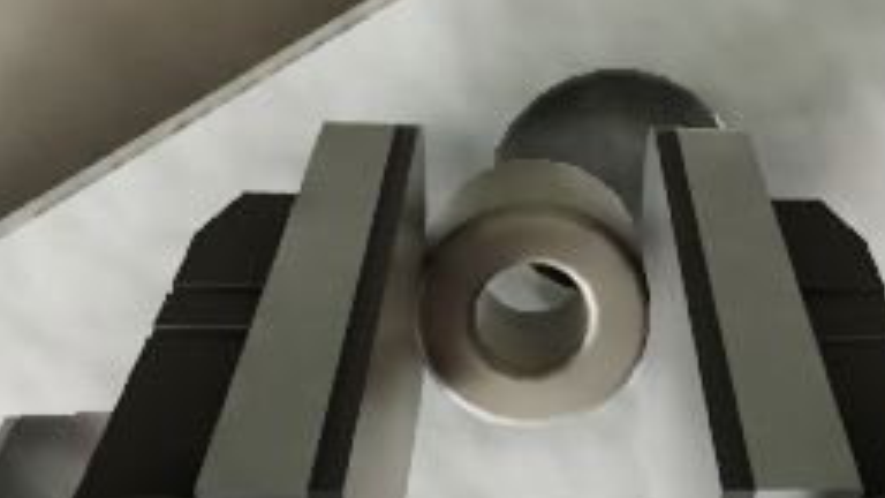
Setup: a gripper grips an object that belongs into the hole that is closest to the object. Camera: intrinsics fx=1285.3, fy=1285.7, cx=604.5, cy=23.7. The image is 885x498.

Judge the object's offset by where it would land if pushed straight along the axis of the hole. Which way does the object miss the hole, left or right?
left

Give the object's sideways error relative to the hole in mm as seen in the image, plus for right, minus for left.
-7 mm

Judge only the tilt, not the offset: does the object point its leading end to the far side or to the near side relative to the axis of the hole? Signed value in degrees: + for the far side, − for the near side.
-4

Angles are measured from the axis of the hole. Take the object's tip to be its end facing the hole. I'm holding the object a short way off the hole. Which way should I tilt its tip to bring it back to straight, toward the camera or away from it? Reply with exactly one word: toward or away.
away

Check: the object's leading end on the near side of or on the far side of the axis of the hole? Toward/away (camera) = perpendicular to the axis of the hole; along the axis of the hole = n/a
Far side

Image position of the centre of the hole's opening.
[616, 196]

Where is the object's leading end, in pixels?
[532, 260]

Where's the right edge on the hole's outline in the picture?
[742, 172]

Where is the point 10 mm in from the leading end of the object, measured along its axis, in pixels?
[532, 315]

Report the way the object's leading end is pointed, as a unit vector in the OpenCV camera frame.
[-0.05, -0.21, 0.98]

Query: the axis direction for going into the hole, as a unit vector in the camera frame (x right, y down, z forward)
[-0.07, -0.13, 0.99]

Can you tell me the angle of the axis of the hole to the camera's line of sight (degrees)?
16

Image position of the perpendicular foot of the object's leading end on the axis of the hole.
[618, 203]

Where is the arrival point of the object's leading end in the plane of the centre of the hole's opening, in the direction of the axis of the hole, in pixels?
[532, 252]
